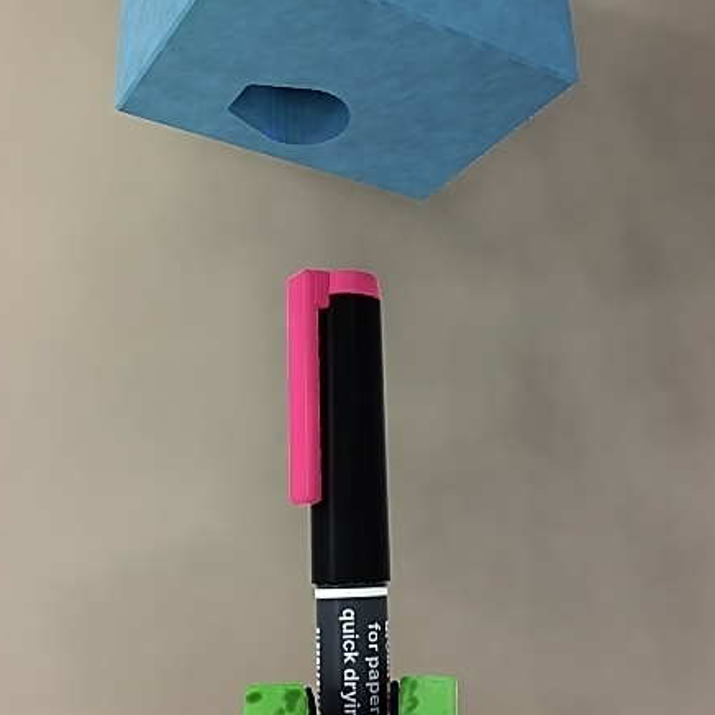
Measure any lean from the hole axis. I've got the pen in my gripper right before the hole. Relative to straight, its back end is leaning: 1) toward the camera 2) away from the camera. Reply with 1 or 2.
2
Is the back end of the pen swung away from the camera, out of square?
Yes
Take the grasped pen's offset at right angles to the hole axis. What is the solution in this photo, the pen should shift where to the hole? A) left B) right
A
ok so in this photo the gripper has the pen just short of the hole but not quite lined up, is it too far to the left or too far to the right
too far to the right
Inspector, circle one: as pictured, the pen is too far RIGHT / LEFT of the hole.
Right
